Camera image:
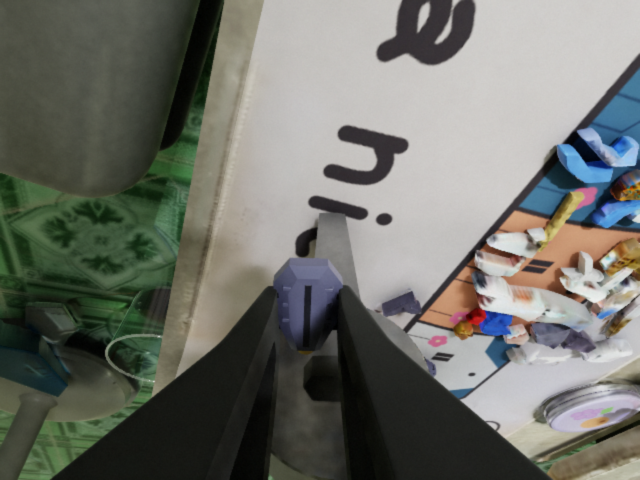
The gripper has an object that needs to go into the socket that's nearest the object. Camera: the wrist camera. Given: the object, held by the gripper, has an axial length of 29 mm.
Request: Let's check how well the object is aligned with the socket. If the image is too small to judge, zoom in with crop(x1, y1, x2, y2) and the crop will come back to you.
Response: crop(180, 210, 410, 440)
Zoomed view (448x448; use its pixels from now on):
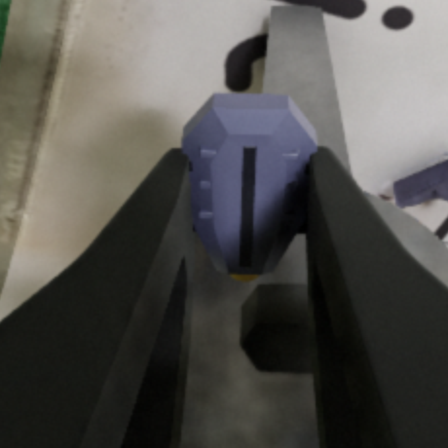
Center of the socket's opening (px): x=309, y=326
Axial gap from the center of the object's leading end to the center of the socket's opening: 0.0171 m
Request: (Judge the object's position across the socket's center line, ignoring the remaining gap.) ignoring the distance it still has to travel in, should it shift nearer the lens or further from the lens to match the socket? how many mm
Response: further from the lens, 1.2 mm
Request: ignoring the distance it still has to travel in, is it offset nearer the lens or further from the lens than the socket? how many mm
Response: nearer the lens, 1.2 mm
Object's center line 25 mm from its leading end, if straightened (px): x=249, y=165
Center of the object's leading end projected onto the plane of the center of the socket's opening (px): x=242, y=326
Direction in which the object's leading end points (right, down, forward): [-0.04, 0.89, 0.45]
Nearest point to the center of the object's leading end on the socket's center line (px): x=318, y=271
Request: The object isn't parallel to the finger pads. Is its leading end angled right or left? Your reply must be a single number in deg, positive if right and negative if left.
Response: -2
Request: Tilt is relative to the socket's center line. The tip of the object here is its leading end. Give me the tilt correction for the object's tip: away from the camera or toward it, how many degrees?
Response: Away from the camera, 18°
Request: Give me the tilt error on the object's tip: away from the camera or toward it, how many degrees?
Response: Toward the camera, 18°
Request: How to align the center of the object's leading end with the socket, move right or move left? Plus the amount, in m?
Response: Right, 0.0108 m
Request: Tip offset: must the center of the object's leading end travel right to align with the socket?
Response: Yes
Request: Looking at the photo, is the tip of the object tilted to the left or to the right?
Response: To the right.
